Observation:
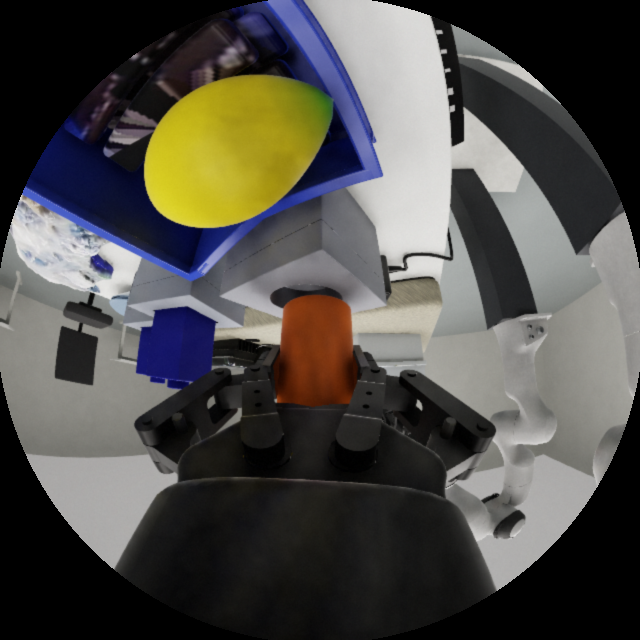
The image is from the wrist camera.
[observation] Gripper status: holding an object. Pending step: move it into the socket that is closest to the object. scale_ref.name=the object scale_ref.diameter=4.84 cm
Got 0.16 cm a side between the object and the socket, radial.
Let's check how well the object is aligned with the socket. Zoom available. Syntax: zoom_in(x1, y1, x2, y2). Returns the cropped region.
zoom_in(240, 240, 460, 460)
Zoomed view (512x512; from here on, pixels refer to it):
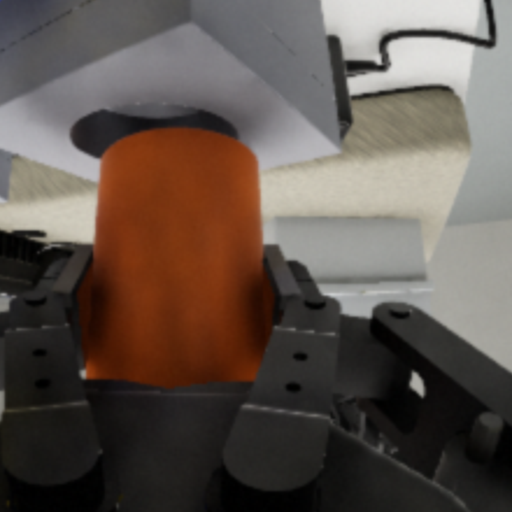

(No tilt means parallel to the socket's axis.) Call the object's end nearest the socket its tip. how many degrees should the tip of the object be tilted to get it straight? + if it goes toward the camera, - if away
+8°

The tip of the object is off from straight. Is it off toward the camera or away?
away

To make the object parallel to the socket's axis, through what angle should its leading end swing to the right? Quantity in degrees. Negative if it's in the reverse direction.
-1

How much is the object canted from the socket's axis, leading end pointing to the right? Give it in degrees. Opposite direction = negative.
1

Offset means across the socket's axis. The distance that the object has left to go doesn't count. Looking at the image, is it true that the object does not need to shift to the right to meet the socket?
Yes

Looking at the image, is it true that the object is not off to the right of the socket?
No
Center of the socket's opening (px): (153, 140)
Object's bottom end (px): (179, 167)
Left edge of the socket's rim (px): (70, 140)
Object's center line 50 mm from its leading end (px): (177, 332)
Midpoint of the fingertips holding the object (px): (178, 280)
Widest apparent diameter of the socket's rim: 168 px
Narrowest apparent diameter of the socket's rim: 64 px
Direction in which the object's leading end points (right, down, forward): [0.01, -0.91, 0.42]
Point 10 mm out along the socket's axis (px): (153, 171)
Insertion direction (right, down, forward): [-0.01, -0.96, 0.29]
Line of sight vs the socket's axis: 68°
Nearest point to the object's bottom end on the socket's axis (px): (153, 168)
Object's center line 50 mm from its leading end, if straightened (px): (180, 334)
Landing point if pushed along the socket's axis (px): (179, 140)
